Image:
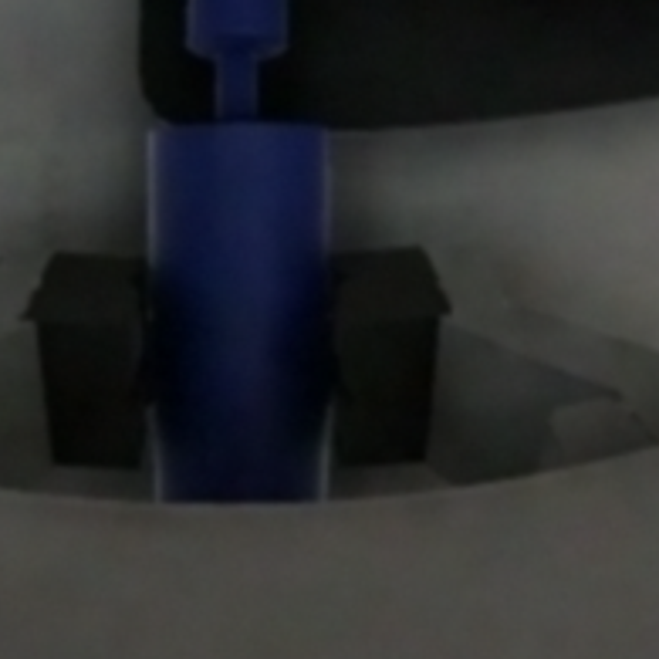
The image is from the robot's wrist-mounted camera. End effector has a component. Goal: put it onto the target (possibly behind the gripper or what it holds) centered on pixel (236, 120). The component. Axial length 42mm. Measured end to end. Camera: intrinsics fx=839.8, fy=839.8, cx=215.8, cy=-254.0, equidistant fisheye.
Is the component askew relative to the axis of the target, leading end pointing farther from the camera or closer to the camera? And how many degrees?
closer, 3.9 deg
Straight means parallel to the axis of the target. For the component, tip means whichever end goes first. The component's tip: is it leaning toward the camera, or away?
toward
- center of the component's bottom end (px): (238, 133)
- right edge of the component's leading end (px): (327, 131)
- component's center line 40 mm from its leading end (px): (240, 490)
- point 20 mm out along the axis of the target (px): (238, 302)
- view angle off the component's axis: 83.7 deg
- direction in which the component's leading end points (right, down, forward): [0.00, -0.84, 0.54]
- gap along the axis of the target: 1.6 mm
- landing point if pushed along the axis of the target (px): (238, 119)
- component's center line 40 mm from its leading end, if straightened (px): (240, 496)
